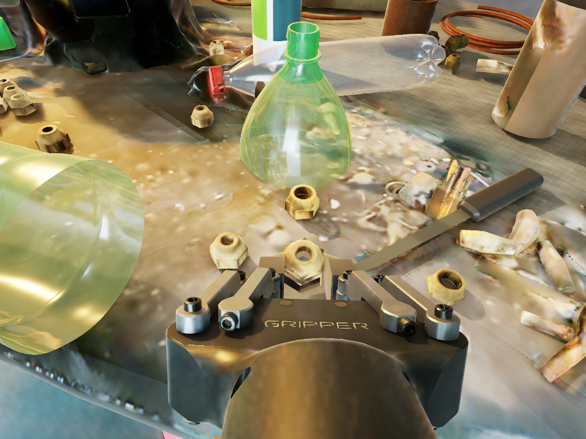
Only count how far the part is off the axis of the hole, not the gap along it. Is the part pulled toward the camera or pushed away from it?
pulled
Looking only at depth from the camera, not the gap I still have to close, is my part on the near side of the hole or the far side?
It's on the near side.
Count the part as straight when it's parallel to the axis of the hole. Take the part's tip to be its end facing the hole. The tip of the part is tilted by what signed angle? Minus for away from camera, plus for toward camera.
-16°
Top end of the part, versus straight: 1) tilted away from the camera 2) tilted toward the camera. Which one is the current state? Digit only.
2
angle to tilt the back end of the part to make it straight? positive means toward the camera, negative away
-16°
